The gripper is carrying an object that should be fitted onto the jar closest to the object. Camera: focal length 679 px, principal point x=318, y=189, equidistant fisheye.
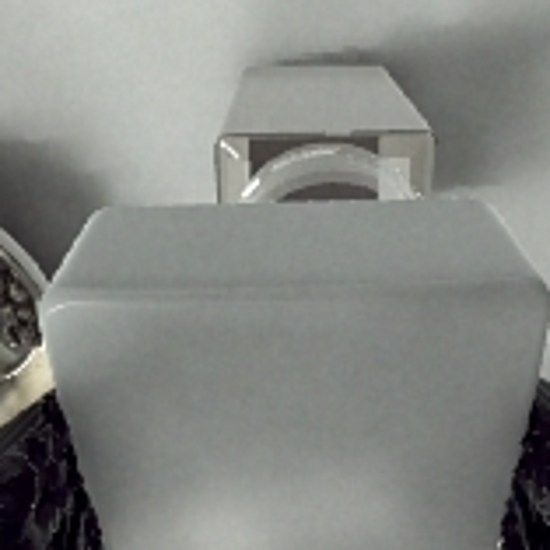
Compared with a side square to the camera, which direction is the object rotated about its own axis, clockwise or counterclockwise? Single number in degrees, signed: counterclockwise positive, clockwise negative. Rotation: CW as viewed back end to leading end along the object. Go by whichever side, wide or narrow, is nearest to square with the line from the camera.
0

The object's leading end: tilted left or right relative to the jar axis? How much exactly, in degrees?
0°

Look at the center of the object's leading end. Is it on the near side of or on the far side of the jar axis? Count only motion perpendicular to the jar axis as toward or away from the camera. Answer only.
Near side

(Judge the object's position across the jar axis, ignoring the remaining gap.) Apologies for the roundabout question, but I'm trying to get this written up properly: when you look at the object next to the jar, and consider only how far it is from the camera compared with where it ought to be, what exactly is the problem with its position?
It's too close to the camera

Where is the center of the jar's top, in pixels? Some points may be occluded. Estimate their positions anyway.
x=332, y=271

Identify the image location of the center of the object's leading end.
x=296, y=374

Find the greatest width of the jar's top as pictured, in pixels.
212 px

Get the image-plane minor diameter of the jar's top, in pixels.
185 px

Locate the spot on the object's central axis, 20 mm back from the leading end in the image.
x=299, y=463

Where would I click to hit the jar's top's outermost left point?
x=226, y=280

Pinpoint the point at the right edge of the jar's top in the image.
x=438, y=261

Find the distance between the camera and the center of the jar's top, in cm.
16.5 cm

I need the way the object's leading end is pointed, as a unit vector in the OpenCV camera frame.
[-0.05, -0.37, 0.93]

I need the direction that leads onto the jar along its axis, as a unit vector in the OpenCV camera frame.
[-0.04, -0.34, 0.94]

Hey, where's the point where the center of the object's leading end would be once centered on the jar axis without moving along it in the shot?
x=354, y=429

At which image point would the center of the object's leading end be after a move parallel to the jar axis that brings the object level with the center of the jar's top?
x=292, y=227
